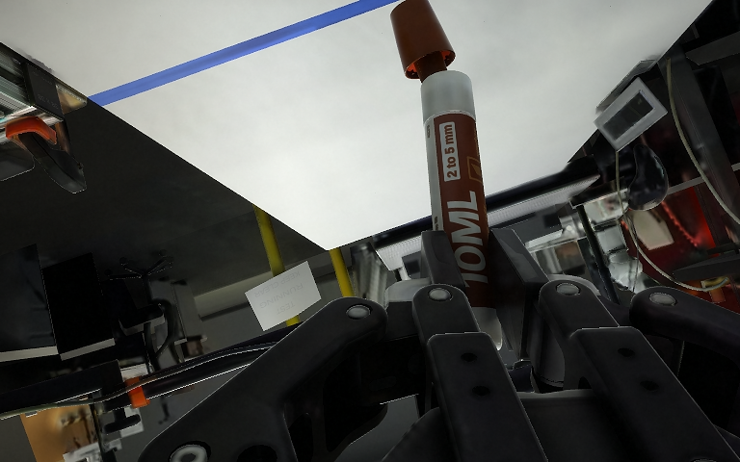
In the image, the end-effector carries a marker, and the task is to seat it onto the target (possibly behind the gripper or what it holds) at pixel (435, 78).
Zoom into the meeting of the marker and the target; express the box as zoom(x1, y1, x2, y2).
zoom(360, 40, 510, 190)
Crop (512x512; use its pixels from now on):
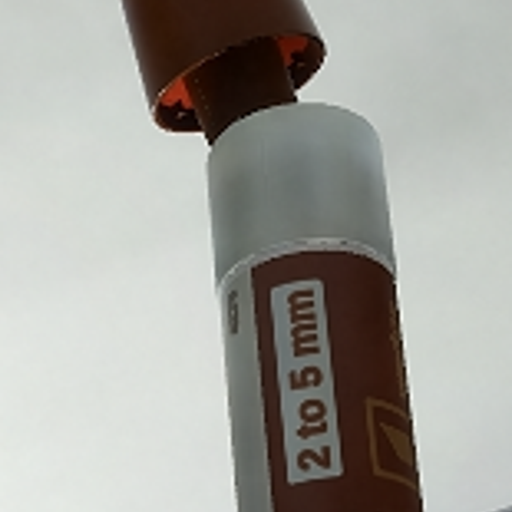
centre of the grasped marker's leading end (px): (292, 156)
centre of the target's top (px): (256, 131)
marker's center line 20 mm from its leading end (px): (310, 326)
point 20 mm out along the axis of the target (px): (322, 307)
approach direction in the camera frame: [-0.31, -0.93, 0.17]
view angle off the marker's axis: 54.8°
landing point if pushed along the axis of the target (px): (279, 121)
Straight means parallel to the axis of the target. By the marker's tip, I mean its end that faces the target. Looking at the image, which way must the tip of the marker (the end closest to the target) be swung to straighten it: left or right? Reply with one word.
left
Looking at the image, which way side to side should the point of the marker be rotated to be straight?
Left
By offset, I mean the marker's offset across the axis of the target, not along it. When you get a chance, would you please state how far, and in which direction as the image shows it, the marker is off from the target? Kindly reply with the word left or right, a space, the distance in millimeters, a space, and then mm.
right 3 mm
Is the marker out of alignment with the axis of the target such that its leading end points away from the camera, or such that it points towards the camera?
away
